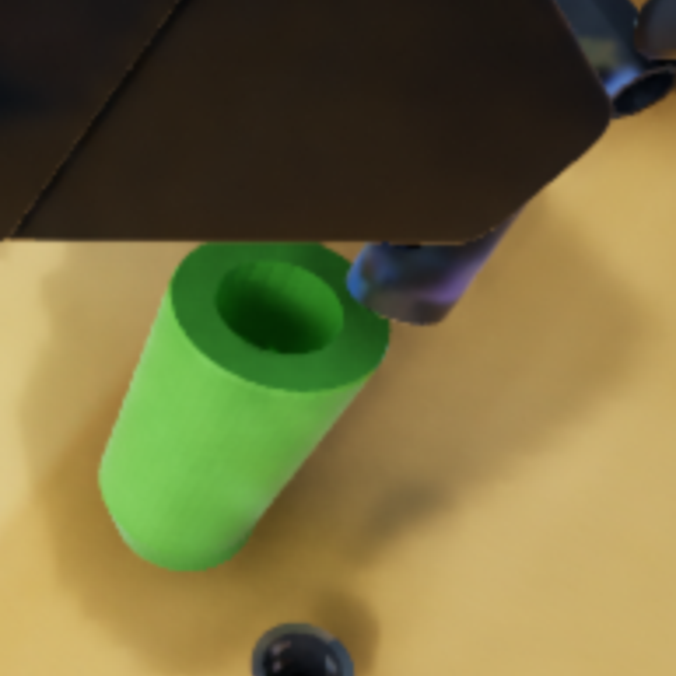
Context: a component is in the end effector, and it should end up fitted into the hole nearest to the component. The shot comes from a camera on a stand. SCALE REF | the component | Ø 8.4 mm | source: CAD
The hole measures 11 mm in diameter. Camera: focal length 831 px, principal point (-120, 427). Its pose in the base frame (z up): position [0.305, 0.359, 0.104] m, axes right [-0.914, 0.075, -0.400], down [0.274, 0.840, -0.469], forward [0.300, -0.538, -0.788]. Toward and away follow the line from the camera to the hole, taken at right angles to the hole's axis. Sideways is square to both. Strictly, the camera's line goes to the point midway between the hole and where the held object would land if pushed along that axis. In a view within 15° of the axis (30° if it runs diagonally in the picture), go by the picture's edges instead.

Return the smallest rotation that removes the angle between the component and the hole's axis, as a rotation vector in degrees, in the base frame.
[-12, 9, -5]
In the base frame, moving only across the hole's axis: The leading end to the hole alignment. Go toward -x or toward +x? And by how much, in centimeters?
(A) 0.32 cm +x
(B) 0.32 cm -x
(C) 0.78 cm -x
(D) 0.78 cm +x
D
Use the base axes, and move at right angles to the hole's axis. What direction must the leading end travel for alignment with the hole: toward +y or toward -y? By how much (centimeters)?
-y, 0.22 cm
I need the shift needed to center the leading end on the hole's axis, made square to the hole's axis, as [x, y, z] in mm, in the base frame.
[7.8, -2.2, 3.1]
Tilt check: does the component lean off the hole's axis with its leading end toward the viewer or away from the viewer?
Toward
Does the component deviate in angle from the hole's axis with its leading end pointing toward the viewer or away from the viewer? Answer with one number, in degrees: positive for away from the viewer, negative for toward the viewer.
-16
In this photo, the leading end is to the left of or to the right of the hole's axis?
Right
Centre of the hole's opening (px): (278, 305)
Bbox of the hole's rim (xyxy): [214, 260, 343, 354]
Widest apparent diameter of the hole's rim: 131 px
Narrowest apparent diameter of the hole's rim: 89 px
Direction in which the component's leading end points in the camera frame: [-0.11, 0.72, 0.68]
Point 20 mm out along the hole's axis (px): (385, 115)
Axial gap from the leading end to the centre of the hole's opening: 0.25 cm
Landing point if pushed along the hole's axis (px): (380, 317)
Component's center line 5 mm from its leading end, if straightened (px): (424, 257)
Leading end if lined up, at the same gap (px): (289, 287)
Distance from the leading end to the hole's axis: 0.86 cm
